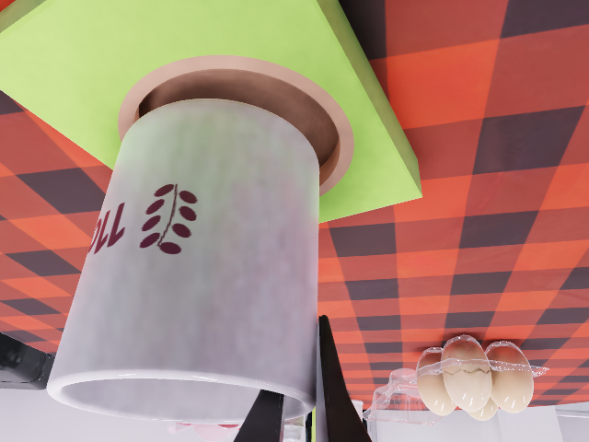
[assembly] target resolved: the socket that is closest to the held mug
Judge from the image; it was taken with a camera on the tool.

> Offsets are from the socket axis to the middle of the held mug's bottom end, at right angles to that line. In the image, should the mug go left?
No
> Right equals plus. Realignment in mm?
5.1 mm
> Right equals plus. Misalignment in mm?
-5.1 mm
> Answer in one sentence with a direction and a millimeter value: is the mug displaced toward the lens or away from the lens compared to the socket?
It is displaced 9.3 mm away from the lens.
